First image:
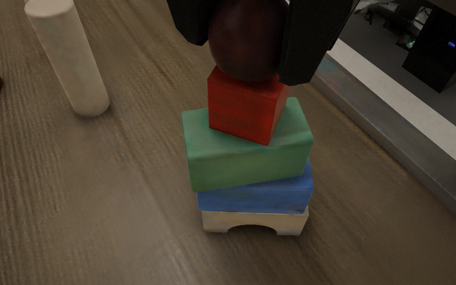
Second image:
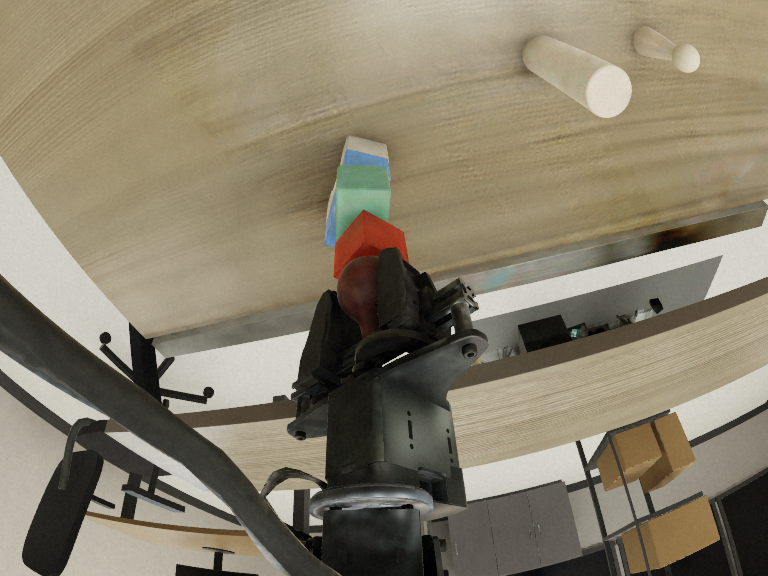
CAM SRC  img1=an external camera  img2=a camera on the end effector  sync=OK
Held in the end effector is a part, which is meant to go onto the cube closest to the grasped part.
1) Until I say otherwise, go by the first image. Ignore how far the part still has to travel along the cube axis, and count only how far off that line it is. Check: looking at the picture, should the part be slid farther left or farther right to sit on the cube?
Farther right

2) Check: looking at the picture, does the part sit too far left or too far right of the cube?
Too far left

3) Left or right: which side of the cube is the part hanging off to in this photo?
left

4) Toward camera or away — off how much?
1 mm toward the camera.

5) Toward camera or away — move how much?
1 mm away from the camera.

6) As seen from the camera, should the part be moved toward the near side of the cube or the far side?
far
